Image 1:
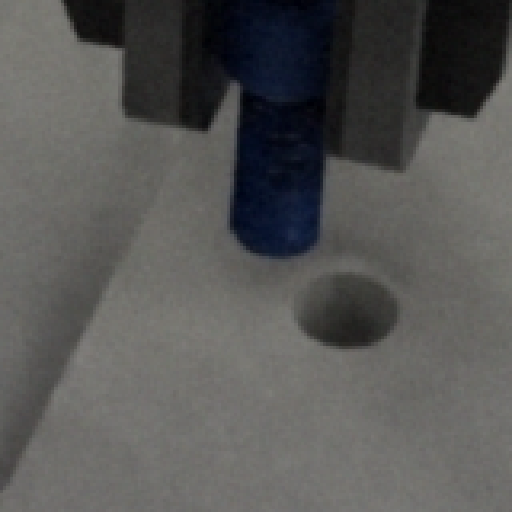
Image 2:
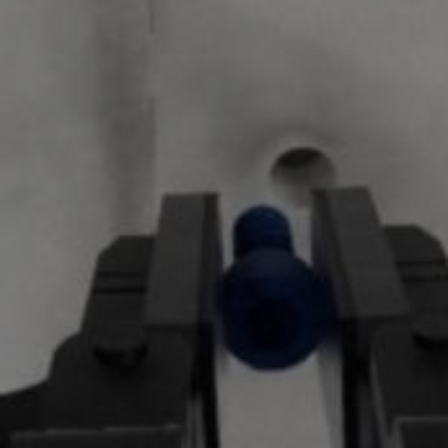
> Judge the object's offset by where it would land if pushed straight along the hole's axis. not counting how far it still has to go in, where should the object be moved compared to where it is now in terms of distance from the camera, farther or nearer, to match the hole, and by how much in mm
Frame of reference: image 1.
farther, 1.3 mm

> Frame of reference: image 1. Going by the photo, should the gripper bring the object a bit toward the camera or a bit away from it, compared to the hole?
A bit away from the camera, 1.3 mm.

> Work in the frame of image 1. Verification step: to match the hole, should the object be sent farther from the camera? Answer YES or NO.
YES

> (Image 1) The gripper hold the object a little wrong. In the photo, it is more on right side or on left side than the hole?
Left side

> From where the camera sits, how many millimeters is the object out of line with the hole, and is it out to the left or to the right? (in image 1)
6.7 mm, to the left

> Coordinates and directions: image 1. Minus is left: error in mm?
-6.7 mm

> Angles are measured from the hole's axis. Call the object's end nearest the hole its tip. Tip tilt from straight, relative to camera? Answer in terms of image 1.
5° toward the camera.
